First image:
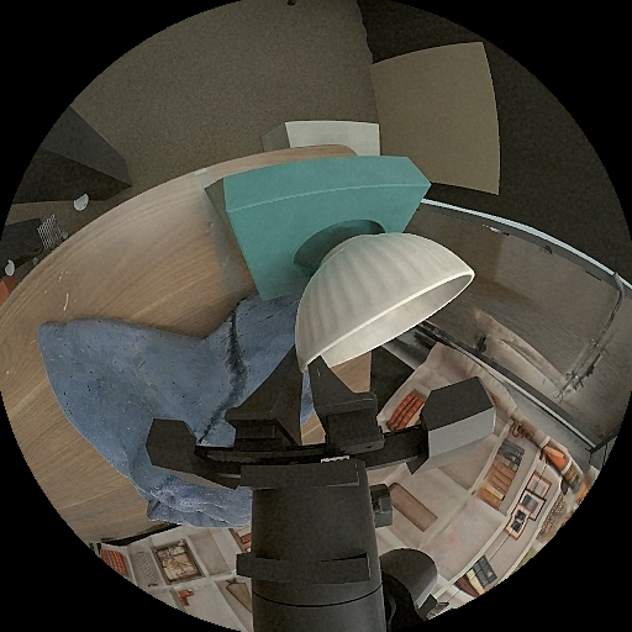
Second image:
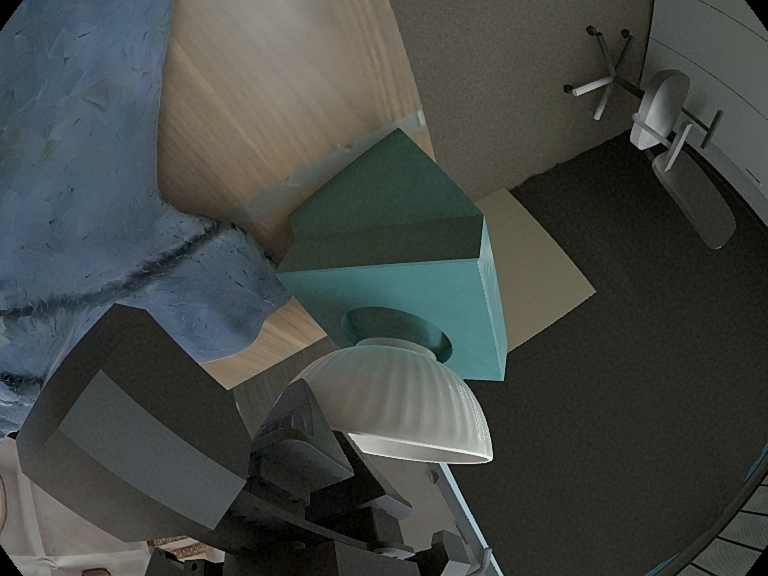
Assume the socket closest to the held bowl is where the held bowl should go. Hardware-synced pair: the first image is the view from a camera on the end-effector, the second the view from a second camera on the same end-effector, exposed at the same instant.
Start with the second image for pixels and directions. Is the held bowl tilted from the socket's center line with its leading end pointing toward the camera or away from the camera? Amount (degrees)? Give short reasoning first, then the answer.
If it were straight, the held bowl would be seen about 65° from end-on
It's seen about 69° from end-on
Its back end leans 69 - 65 = 4° away from the camera, so its leading end points toward the camera
So: Toward, 4 degrees

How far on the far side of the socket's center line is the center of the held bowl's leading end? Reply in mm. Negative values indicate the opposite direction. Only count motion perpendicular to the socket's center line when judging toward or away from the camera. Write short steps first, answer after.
The second image: leading end at (395, 355), socket at (395, 341)
The first image: leading end at (350, 259), socket at (340, 252)
Let g be the gap along the axis, d the offset away from the second image's camera, and s the offset to the right in the second image
s ≈ 2.9 mm
In the second image it looks 9.2 mm out along the axis: 0.89 g + 0.46 d = 9.2
In the first image it looks 4.9 mm across the axis (right is positive): 0.64 d + 0.77 s = 4.9
Solving: g = 8.2 mm, d = 4.2 mm
So: 4.2

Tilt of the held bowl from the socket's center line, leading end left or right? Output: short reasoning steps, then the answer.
Leading end at (395, 355)
50 mm back along its center line: (382, 426)
If it were straight, that would be at (374, 423)
The difference has a component of 8.9 px right
At about 1.59 px/mm, that's 8.9 / 1.59 = 5.6 mm
Its back end leans asin(5.6 / 50) = 6° that way, so its leading end points left
So: Left
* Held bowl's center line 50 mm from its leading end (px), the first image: (382, 312)
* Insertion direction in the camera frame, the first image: [-0.31, -0.91, 0.27]
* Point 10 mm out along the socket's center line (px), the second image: (391, 354)
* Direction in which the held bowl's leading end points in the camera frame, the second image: [0.18, -0.82, 0.54]
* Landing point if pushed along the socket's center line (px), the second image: (398, 345)
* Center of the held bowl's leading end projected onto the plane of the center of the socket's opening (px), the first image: (346, 250)

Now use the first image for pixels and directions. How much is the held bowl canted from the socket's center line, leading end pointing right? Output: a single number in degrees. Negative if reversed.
-7

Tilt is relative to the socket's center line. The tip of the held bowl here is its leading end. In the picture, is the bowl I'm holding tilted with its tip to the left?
Yes
